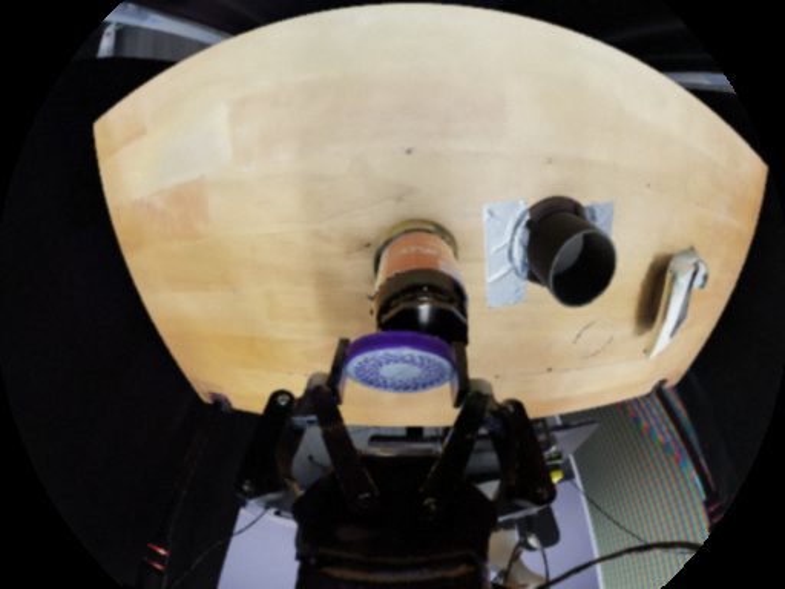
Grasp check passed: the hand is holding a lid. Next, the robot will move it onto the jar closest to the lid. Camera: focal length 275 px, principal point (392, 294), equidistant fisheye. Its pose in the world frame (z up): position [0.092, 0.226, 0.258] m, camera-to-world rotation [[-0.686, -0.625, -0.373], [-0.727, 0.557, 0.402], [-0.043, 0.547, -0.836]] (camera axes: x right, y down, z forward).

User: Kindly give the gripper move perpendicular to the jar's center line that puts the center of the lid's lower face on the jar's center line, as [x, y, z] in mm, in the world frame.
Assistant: [-9.5, -10.7, 0.0]

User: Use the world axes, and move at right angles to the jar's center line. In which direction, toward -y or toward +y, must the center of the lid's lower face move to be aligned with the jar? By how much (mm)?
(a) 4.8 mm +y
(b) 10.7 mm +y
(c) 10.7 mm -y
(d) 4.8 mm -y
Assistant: c

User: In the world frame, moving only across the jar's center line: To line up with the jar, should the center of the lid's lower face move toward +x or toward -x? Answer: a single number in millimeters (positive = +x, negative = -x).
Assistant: -9.5

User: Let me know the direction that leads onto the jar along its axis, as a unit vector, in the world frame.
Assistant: [0.00, 0.00, -1.00]

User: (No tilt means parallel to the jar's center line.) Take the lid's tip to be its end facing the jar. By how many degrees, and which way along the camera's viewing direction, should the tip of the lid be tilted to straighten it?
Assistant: 16° away from the camera

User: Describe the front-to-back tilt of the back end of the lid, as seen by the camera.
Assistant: Leaning away from the camera
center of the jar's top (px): (423, 342)
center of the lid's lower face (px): (400, 360)
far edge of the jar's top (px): (422, 372)
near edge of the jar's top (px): (423, 304)
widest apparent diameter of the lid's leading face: 111 px
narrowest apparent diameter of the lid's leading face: 51 px
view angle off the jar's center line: 43°
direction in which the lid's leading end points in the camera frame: [0.04, -0.76, 0.65]
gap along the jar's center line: 15.6 mm
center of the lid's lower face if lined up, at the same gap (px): (424, 360)
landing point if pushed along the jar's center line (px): (400, 342)
